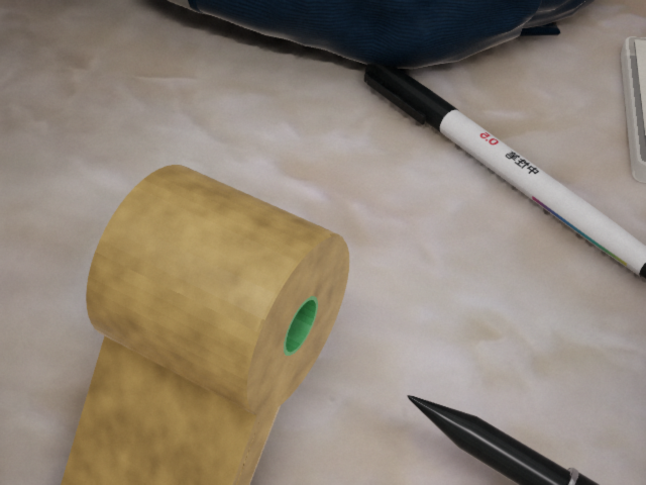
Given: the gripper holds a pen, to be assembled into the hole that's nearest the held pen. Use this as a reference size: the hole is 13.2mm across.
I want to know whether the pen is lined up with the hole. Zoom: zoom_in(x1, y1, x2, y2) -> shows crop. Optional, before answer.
zoom_in(230, 185, 530, 485)
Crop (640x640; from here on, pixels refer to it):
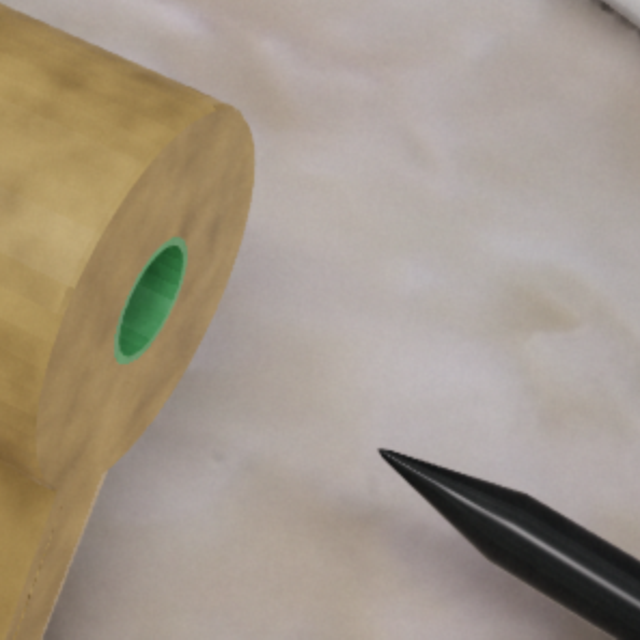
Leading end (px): (377, 449)
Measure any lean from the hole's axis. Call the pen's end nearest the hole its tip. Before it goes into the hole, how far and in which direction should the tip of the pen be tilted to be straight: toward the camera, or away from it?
15° away from the camera
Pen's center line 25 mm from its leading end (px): (580, 571)
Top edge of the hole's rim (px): (178, 246)
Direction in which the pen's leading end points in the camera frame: [-0.86, -0.51, 0.10]
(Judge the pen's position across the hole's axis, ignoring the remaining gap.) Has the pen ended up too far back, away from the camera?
Yes
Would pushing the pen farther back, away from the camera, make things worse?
Yes
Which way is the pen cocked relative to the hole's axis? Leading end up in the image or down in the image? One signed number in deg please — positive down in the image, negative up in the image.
-5
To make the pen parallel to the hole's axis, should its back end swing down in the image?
No
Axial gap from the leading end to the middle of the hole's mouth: 28.1 mm
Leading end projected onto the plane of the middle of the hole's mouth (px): (156, 340)
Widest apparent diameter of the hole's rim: 122 px
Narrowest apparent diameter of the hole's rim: 40 px
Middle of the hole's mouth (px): (151, 301)
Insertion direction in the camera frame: [-0.86, -0.38, 0.34]
